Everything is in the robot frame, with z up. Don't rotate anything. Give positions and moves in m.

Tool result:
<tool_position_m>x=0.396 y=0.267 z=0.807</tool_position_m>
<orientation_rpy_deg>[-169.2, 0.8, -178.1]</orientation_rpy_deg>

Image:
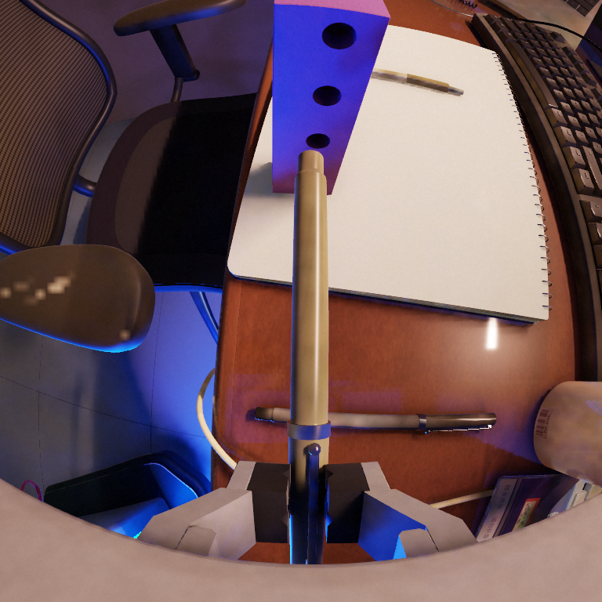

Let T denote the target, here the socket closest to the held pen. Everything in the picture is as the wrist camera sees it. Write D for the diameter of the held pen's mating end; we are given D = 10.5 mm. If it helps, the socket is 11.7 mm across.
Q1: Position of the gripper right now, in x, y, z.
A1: x=0.396 y=0.267 z=0.807
